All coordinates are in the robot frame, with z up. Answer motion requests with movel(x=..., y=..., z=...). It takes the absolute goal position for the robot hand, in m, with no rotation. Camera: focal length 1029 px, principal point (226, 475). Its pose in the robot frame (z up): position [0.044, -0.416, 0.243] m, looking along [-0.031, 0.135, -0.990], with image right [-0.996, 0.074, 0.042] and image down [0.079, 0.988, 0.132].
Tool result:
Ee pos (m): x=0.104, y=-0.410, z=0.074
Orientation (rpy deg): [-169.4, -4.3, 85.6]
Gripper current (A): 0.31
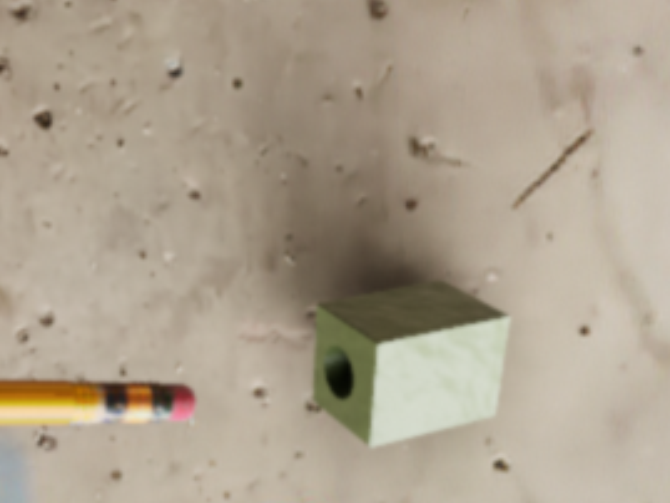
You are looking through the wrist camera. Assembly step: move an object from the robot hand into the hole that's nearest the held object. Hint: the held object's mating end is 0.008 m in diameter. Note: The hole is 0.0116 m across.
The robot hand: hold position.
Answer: movel(x=0.104, y=-0.410, z=0.074)
